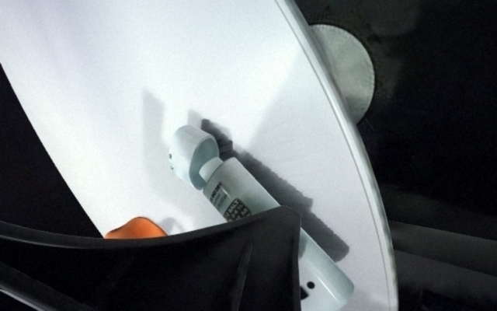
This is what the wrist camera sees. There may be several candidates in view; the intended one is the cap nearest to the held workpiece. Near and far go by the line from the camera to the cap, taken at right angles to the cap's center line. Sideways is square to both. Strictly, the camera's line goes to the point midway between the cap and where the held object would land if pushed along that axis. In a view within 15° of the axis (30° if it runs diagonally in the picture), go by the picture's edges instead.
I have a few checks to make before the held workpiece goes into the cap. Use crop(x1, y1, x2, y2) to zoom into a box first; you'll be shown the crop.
crop(170, 120, 310, 260)
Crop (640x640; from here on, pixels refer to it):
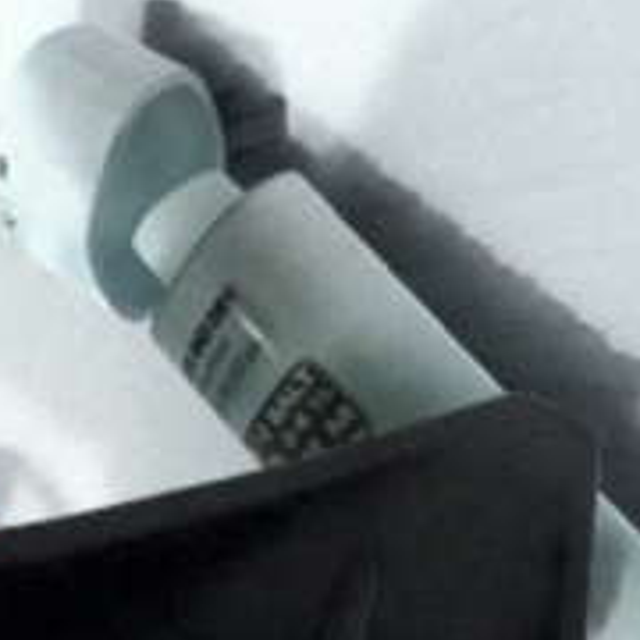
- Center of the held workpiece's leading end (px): [180, 211]
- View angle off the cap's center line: 56°

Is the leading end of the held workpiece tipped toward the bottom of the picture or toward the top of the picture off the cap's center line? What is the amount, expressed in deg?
17° up
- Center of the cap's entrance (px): [160, 202]
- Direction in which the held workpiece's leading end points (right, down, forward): [-0.67, -0.68, 0.30]
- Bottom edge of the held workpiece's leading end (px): [138, 252]
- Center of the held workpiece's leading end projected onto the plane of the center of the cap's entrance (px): [161, 200]
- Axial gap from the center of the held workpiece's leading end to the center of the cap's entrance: 4 mm

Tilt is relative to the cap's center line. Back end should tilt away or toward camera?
toward

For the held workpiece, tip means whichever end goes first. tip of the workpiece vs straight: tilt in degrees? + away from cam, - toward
-10°
